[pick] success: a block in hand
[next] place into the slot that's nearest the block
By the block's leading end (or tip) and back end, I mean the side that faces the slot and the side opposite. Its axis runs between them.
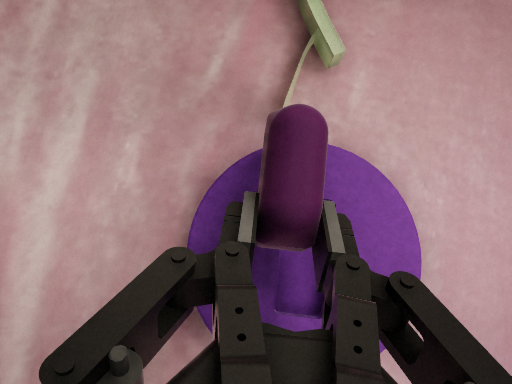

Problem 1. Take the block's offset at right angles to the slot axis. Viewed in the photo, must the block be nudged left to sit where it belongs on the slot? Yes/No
No
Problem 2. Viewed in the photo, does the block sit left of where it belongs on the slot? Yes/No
Yes
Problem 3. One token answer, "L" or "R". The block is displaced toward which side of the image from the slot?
L
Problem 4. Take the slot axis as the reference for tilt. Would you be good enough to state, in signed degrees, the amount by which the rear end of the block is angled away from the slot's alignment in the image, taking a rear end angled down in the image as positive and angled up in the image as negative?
-4.1°
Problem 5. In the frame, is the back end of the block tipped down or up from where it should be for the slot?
up
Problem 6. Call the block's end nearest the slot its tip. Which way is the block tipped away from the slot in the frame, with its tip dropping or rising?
dropping
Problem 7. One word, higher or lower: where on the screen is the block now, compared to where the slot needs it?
higher
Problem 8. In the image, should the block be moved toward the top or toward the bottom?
Bottom
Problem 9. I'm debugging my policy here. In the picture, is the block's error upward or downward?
Upward
